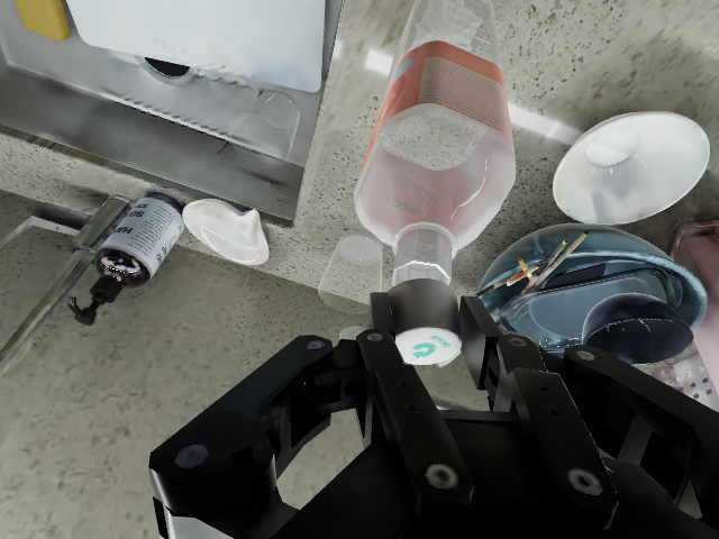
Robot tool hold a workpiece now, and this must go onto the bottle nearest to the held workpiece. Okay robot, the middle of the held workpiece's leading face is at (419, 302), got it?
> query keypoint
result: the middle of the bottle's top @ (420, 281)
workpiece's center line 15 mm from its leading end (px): (422, 330)
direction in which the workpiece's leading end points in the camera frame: [0.02, -0.74, 0.67]
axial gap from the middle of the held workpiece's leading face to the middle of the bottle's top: 11.9 mm
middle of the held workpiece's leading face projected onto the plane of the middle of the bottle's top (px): (421, 281)
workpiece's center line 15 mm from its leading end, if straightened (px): (416, 330)
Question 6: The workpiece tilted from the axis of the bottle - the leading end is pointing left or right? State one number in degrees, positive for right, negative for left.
-9
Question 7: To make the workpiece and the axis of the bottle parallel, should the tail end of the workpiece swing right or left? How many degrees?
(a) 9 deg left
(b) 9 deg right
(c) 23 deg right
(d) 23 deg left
a
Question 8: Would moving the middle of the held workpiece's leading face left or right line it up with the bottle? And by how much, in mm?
0.3 mm left
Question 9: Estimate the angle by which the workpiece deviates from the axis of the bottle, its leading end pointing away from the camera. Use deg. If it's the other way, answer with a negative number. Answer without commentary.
1
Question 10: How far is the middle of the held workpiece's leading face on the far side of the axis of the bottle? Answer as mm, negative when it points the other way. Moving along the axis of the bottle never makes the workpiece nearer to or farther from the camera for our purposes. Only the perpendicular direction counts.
0.3
